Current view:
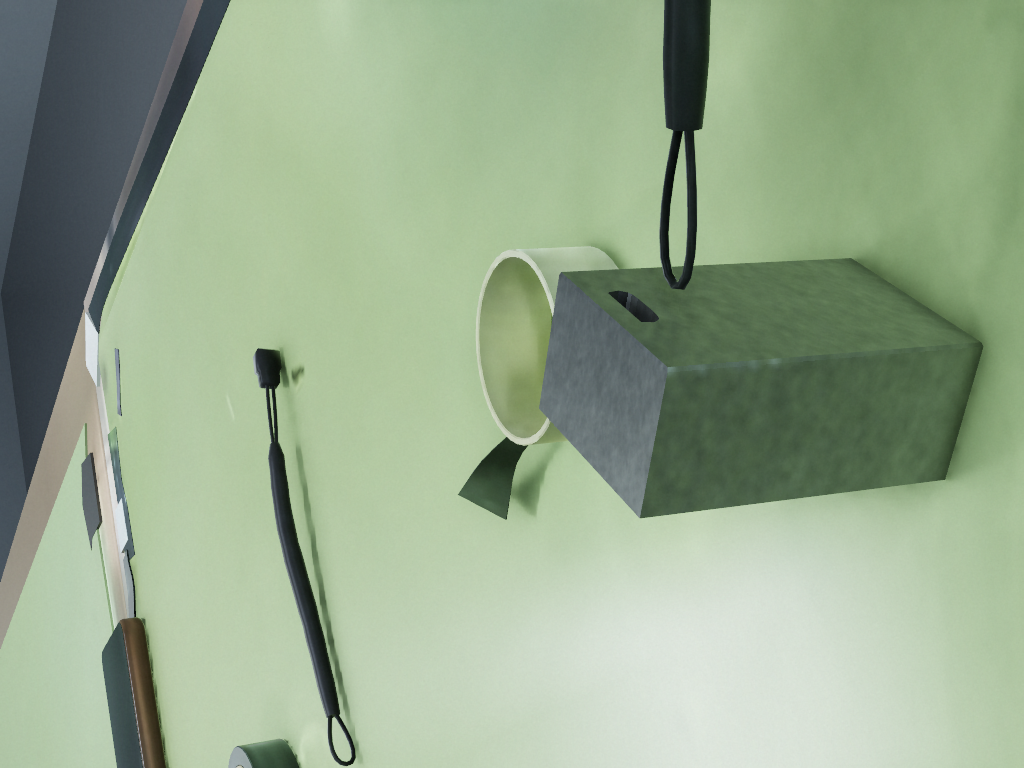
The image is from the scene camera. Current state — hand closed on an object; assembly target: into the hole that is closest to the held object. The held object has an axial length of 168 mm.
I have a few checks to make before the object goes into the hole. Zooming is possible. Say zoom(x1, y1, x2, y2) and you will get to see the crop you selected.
zoom(480, 40, 770, 330)
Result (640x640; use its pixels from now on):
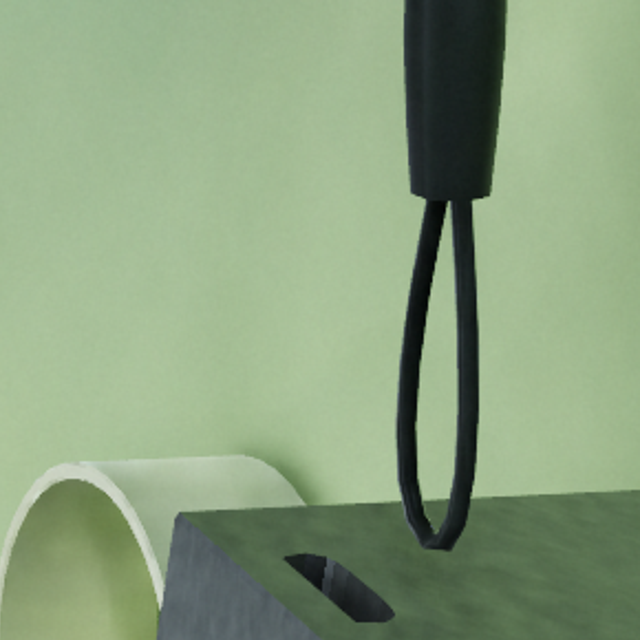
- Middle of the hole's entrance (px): (342, 587)
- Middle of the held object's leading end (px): (430, 550)
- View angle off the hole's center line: 68 degrees
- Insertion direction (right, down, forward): [-0.13, 0.89, 0.43]
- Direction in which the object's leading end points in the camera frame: [-0.02, 0.89, 0.46]
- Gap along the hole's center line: 2.5 mm
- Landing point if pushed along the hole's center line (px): (424, 585)
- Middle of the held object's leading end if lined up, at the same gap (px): (348, 552)
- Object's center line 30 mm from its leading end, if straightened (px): (513, 113)
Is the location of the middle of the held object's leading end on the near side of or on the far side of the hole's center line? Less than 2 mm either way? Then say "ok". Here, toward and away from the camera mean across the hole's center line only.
Far side
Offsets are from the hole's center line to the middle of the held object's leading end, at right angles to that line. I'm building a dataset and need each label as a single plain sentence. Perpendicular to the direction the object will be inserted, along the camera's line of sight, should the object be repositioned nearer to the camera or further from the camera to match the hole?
It should be repositioned nearer to the camera.
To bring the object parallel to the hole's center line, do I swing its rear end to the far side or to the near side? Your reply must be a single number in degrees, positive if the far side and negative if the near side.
3
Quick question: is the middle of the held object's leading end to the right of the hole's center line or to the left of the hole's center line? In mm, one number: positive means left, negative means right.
-5.3
